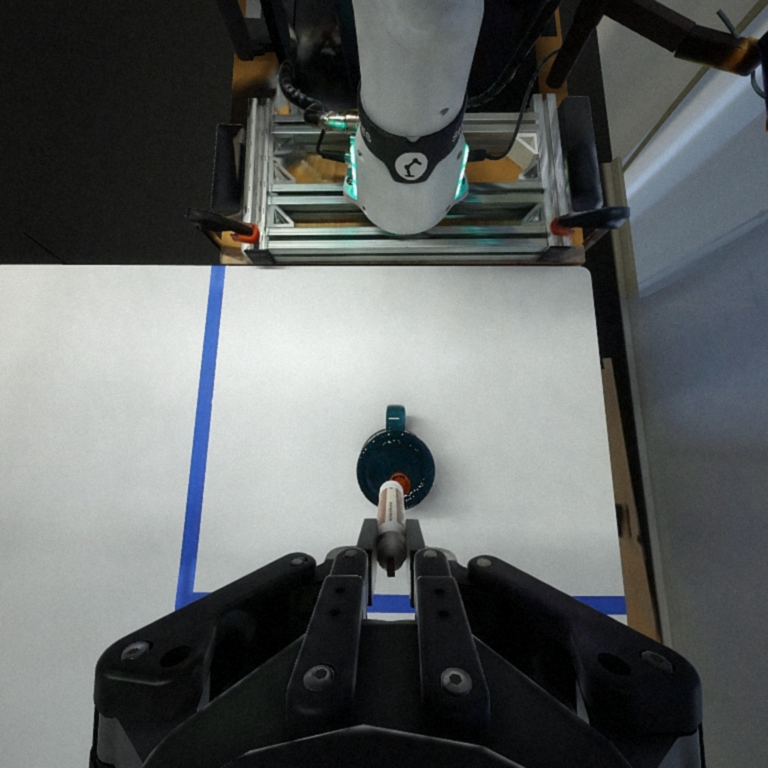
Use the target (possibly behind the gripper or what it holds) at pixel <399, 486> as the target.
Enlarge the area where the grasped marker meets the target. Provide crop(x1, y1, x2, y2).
crop(350, 430, 450, 530)
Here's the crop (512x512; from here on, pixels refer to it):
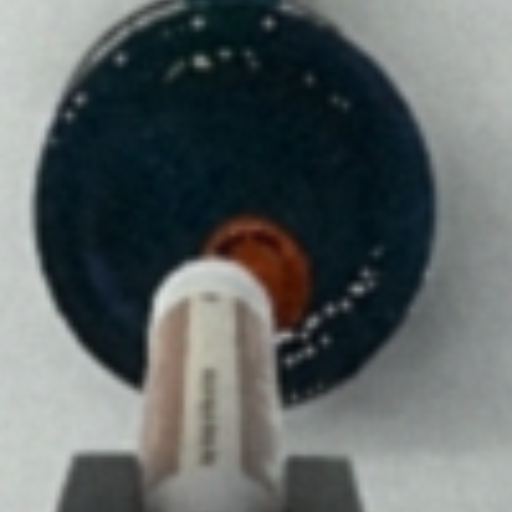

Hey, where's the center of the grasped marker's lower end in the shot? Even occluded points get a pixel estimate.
(212, 319)

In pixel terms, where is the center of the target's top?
(255, 290)

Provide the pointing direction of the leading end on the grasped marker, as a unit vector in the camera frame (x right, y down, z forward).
[0.03, 0.07, 1.00]

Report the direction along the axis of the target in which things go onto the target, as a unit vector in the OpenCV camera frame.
[0.00, 0.15, 0.99]

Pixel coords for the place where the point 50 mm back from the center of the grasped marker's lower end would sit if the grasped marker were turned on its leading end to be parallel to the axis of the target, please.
(221, 405)

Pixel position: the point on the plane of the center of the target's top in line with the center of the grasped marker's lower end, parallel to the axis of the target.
(210, 305)

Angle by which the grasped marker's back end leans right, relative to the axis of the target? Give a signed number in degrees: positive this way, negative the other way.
-1

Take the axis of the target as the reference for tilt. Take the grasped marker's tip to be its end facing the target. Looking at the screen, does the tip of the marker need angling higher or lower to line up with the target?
Lower

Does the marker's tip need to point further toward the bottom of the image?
Yes

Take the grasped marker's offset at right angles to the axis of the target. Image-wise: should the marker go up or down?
Up

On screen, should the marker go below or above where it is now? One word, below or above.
above
